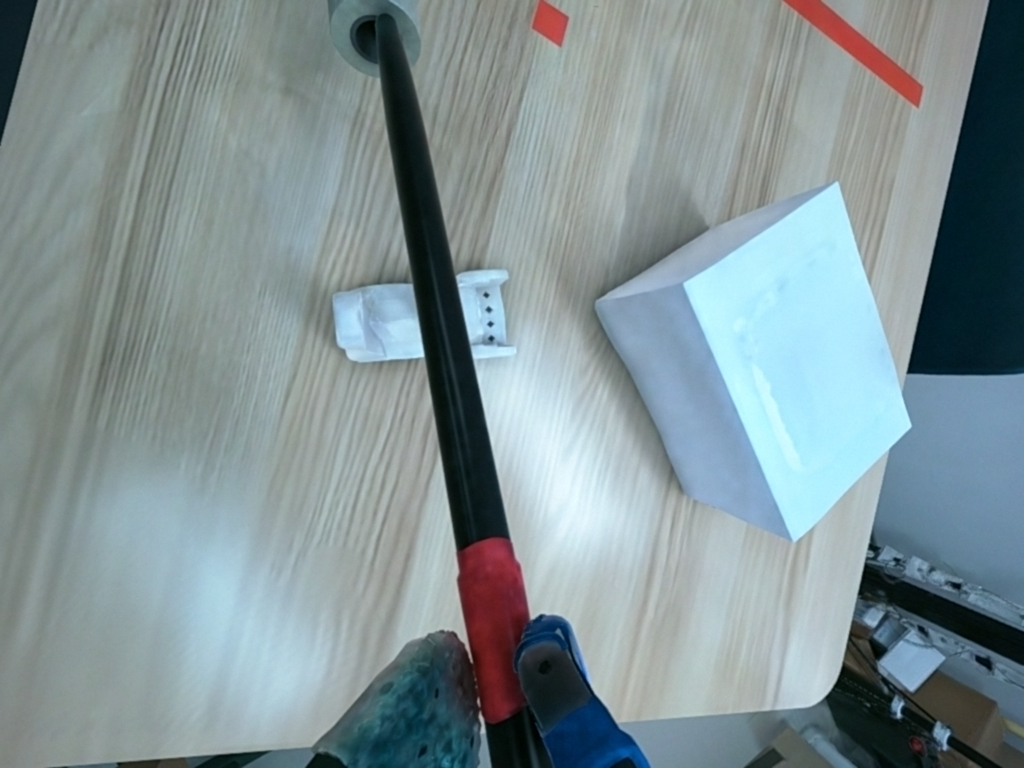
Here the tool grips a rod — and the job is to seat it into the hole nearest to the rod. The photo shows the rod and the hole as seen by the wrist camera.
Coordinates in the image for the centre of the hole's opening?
(377, 41)
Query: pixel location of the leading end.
(385, 21)
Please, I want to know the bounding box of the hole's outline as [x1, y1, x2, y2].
[355, 20, 398, 60]
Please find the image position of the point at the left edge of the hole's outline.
(355, 38)
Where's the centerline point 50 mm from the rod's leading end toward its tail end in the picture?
(404, 125)
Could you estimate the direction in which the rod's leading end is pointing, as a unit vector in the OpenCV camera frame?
[-0.22, -0.92, 0.31]
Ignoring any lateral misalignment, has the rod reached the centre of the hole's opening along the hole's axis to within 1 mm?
yes
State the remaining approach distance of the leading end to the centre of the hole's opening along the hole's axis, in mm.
0.5 mm
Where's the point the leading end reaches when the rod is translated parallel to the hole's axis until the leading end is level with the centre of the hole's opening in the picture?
(385, 20)
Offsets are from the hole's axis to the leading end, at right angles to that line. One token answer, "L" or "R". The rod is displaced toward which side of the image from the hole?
R
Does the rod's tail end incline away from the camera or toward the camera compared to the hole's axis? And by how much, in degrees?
toward, 13°
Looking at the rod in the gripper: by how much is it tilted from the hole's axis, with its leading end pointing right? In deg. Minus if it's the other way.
-3
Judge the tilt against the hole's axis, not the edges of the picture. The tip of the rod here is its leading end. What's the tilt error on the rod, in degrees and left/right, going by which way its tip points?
3° left
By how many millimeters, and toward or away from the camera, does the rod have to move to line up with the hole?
8.0 mm away from the camera.
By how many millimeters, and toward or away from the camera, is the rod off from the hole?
8.0 mm toward the camera.
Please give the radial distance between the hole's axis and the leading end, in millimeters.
8.8 mm
